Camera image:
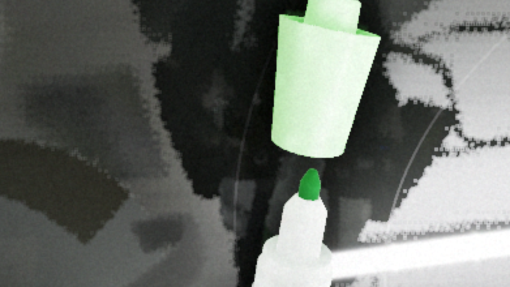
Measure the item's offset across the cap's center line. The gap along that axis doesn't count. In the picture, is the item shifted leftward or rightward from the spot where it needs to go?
It's shifted rightward.
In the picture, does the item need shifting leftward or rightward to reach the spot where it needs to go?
It needs shifting leftward.
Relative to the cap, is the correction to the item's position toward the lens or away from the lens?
Away from the lens
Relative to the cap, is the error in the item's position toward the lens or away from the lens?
Toward the lens
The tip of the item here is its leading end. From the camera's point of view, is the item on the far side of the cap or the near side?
The near side
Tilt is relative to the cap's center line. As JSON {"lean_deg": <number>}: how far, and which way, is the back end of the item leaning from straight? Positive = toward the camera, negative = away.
{"lean_deg": 4}
